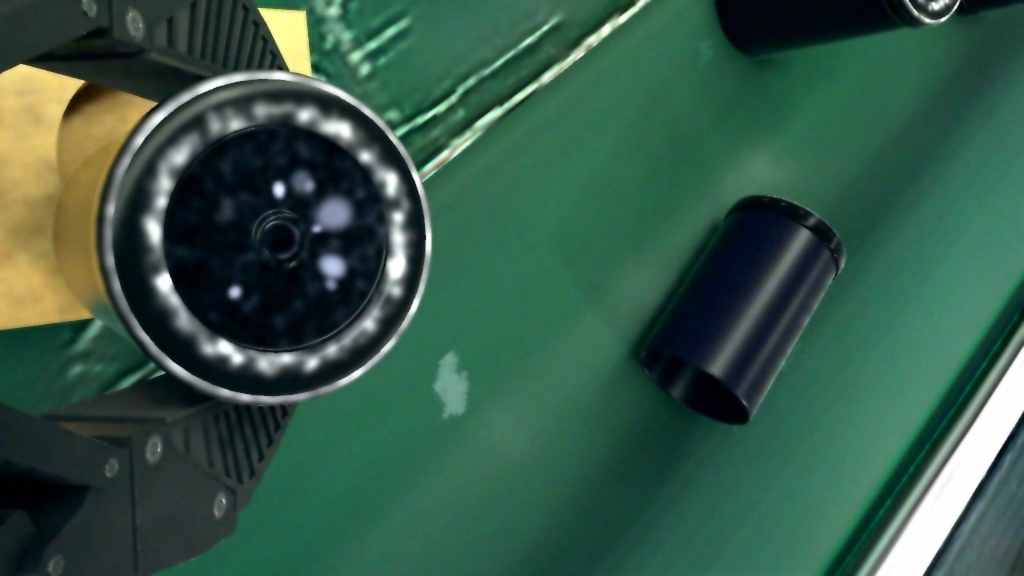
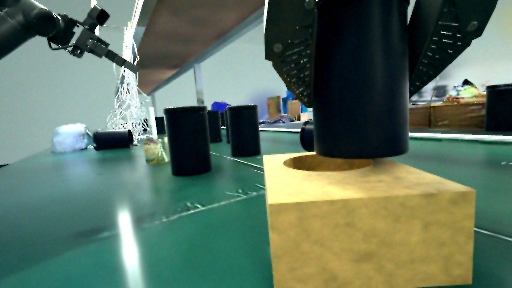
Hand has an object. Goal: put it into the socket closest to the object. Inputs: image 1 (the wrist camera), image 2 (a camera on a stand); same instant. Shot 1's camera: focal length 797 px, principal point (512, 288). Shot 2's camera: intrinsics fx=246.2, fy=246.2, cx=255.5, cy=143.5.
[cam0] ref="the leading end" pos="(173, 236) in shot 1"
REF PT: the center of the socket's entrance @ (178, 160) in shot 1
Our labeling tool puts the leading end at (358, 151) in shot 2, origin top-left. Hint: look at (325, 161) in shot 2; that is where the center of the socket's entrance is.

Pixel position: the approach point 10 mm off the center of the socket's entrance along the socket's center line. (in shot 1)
(185, 158)

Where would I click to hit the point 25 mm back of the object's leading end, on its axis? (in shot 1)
(193, 237)

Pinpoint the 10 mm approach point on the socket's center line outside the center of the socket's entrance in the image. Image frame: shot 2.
(325, 147)

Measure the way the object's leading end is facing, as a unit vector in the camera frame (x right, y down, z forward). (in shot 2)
[0.08, 0.99, 0.11]

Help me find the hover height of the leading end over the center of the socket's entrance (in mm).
7

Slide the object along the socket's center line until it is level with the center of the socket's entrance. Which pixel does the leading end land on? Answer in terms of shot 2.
(359, 160)

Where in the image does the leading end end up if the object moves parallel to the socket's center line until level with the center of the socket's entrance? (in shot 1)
(168, 236)

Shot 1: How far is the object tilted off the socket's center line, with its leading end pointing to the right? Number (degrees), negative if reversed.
-1

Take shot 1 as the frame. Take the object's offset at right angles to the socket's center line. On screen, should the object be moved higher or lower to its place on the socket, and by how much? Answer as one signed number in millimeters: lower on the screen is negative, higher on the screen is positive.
+22 mm

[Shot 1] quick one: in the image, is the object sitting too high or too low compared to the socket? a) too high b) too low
b

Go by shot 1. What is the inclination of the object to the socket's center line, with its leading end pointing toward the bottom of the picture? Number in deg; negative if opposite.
1

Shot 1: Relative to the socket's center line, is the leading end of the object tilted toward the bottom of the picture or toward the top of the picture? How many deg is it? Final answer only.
1° down

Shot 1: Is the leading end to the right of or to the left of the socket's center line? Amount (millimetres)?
3 mm left

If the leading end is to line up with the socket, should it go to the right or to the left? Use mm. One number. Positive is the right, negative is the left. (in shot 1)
3
